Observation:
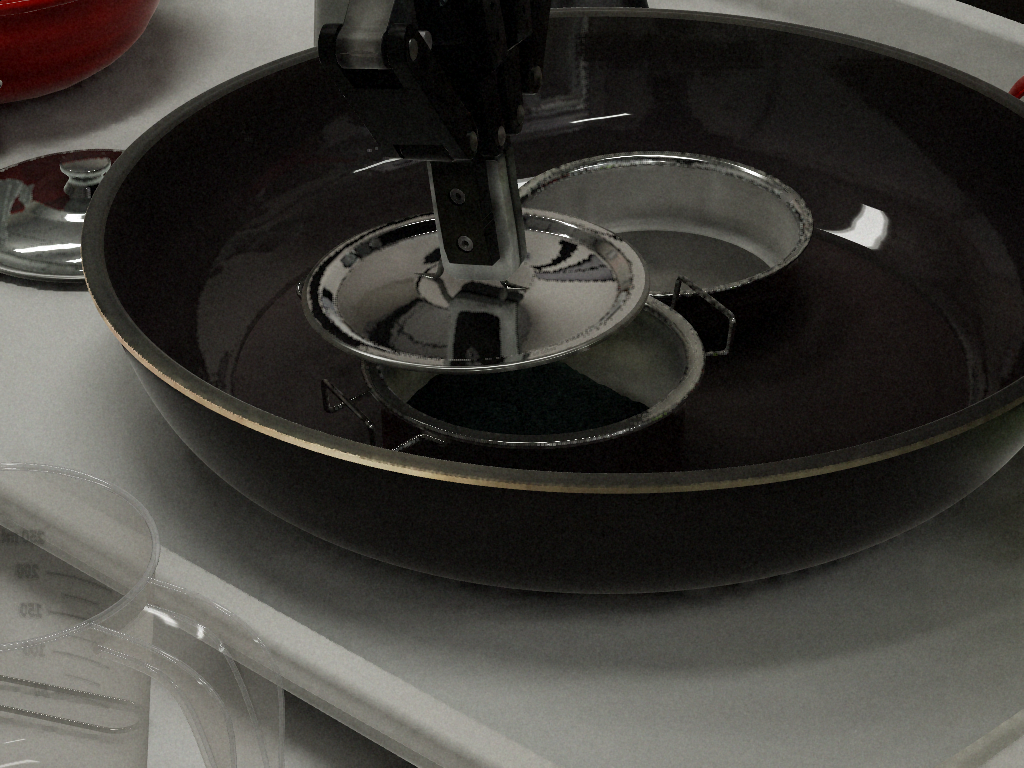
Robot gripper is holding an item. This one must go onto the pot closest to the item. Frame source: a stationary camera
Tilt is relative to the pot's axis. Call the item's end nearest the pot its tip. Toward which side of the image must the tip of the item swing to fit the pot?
Left
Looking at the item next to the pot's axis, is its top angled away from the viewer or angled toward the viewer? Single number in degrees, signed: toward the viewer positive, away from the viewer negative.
-1
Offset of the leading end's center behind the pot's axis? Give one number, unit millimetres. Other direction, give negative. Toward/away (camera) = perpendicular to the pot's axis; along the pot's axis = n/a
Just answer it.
-0.3
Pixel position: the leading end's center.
(476, 294)
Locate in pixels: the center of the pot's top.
(532, 354)
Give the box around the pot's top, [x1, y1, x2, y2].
[361, 272, 706, 442]
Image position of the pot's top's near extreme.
(534, 444)
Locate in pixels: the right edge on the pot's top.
(706, 352)
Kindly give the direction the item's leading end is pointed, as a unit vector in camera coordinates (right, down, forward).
[0.05, 0.87, 0.49]
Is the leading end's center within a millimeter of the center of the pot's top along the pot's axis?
No
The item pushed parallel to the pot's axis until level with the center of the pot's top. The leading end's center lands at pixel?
(477, 355)
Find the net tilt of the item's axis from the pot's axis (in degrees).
2
